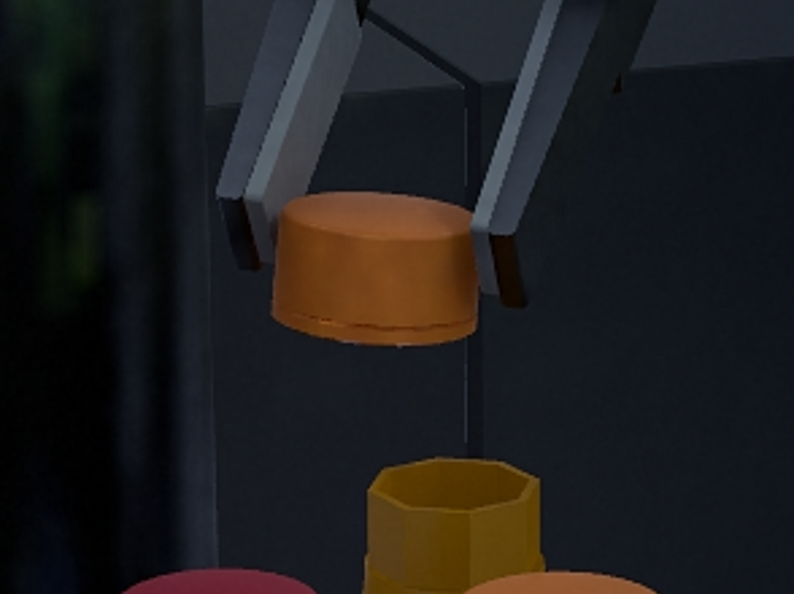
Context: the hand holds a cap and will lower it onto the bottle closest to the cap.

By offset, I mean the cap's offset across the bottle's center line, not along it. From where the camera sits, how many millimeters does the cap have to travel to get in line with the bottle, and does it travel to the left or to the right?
12.3 mm, to the right
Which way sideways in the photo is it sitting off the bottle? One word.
left
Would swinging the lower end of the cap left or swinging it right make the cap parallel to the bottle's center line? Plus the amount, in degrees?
right, 5°
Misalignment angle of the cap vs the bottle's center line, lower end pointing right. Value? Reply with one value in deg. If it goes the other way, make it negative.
-5
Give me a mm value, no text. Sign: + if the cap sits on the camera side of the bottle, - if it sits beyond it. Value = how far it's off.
-15.6
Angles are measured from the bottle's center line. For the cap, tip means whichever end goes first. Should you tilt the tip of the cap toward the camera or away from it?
away
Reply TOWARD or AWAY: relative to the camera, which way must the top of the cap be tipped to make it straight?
TOWARD
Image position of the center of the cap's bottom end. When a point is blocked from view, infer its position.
[373, 322]
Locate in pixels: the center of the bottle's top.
[454, 484]
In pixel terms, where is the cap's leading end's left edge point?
[271, 314]
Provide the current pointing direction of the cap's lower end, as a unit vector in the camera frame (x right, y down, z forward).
[-0.06, 0.96, 0.27]
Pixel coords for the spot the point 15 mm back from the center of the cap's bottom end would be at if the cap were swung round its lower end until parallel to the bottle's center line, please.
[372, 230]
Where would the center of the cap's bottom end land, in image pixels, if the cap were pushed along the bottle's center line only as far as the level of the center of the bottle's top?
[375, 453]
